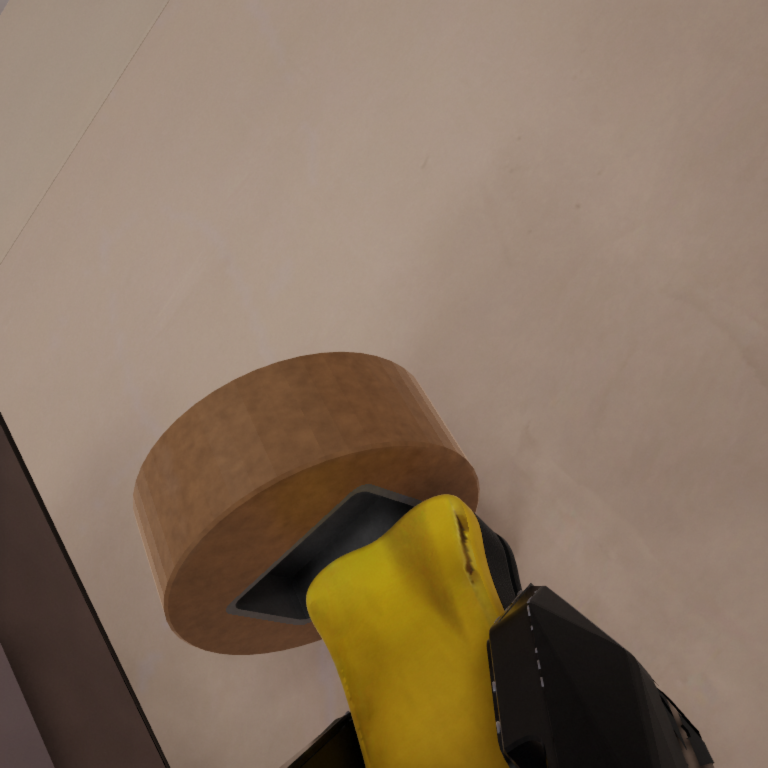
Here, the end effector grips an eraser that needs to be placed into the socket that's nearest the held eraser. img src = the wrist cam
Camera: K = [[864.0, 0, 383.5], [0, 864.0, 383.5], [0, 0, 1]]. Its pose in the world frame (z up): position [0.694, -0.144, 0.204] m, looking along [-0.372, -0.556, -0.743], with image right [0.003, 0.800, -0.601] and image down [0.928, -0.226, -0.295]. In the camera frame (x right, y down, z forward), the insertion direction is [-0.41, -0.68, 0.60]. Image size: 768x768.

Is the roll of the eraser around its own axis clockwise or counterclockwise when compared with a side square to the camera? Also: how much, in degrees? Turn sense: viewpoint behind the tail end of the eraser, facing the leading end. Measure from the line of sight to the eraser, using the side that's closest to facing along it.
counterclockwise, 19°
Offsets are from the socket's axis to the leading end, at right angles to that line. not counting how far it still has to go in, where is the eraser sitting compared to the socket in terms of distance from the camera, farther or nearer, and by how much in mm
nearer, 3 mm
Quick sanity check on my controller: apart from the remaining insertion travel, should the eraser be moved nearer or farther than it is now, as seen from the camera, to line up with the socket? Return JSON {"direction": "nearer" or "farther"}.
{"direction": "farther"}
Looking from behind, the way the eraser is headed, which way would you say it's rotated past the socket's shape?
Clockwise.
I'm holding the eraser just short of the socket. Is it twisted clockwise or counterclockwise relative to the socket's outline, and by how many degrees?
Clockwise, 11 degrees.
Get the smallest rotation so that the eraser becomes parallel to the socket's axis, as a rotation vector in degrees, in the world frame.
[-6, 9, 0]
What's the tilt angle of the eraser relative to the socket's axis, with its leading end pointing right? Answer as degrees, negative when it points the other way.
+5
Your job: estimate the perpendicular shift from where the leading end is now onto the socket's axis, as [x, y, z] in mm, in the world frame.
[6.4, -10.8, 3.8]
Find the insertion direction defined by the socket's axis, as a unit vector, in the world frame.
[-0.86, -0.51, 0.00]
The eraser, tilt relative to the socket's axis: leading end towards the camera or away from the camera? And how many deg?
away, 9°
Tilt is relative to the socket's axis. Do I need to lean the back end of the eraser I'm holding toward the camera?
No.
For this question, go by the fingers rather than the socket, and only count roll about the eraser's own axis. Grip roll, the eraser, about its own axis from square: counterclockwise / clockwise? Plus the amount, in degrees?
clockwise, 3°
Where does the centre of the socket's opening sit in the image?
[332, 559]
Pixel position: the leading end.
[400, 553]
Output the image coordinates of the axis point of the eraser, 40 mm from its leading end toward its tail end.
[472, 736]
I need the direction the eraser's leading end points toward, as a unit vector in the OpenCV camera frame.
[-0.29, -0.62, 0.73]
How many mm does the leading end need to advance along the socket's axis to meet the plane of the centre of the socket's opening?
7 mm
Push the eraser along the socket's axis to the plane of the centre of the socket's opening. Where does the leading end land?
[385, 524]
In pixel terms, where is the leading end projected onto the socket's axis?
[345, 588]
